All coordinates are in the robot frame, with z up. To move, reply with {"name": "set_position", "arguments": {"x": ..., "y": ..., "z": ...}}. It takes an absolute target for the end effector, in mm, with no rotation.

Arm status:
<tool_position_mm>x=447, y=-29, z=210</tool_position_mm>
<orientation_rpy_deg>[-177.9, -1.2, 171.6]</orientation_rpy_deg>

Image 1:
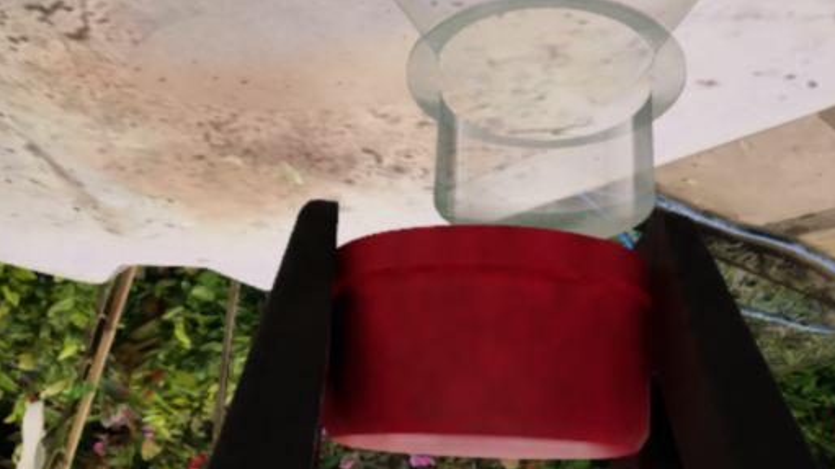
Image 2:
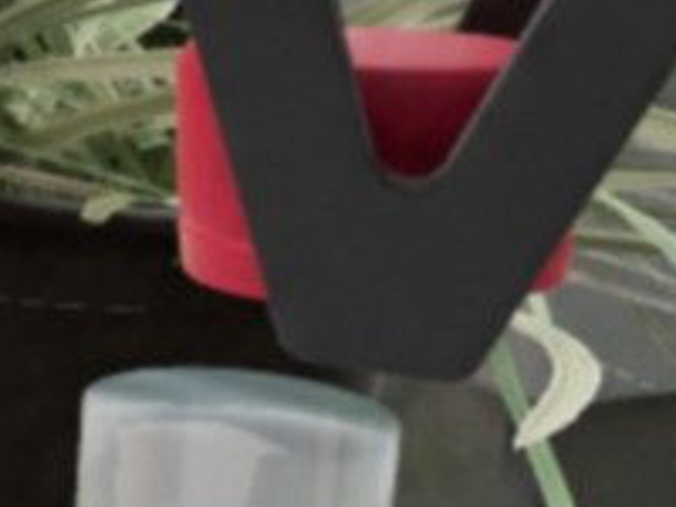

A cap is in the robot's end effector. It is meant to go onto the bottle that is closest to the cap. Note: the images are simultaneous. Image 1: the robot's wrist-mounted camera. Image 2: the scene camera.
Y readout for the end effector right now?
-29 mm
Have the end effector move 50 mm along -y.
{"name": "set_position", "arguments": {"x": 447, "y": -79, "z": 210}}
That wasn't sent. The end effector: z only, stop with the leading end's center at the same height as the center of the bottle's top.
{"name": "set_position", "arguments": {"x": 447, "y": -29, "z": 198}}
